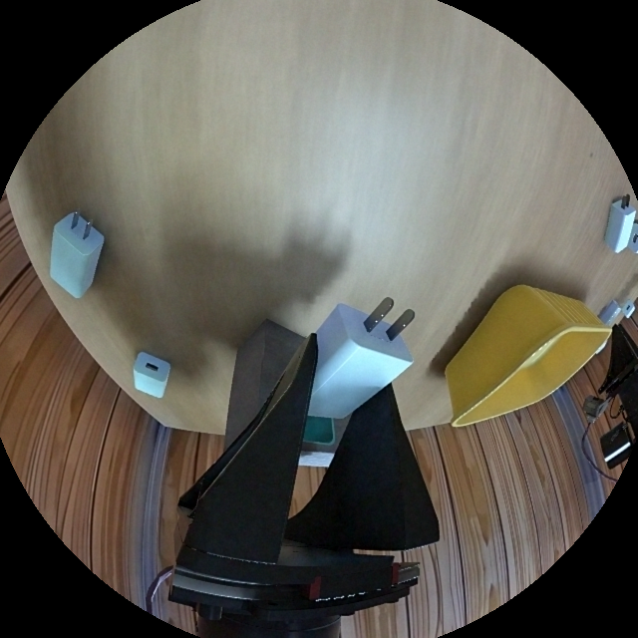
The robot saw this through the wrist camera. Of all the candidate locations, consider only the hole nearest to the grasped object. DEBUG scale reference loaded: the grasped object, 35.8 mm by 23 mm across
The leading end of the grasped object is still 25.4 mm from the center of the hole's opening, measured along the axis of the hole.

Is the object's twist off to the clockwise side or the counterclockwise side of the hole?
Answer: counterclockwise
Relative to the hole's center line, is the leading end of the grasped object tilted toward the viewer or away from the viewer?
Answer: away
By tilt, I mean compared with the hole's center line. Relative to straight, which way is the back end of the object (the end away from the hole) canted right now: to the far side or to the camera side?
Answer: Camera side
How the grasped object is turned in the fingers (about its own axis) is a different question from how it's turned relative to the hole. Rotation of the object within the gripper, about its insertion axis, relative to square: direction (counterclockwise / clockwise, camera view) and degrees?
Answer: counterclockwise, 13.5°
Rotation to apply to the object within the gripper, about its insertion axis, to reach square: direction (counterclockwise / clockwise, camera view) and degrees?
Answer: clockwise, 13.5°
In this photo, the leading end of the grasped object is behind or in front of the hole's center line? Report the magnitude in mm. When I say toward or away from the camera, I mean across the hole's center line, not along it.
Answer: in front, 12.9 mm
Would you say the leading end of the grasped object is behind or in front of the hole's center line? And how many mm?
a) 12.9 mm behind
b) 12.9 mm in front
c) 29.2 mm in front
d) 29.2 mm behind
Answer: b
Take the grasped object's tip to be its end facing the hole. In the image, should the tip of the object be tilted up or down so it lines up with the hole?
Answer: up
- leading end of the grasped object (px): (314, 396)
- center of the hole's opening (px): (306, 417)
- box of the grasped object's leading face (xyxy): [279, 370, 347, 419]
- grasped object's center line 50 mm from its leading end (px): (382, 329)
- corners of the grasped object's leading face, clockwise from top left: (279, 370), (337, 383), (347, 419), (283, 412)
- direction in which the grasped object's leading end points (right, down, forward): [-0.53, 0.69, 0.50]
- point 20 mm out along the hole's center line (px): (329, 407)
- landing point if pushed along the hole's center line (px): (285, 411)
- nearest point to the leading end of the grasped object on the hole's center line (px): (336, 404)
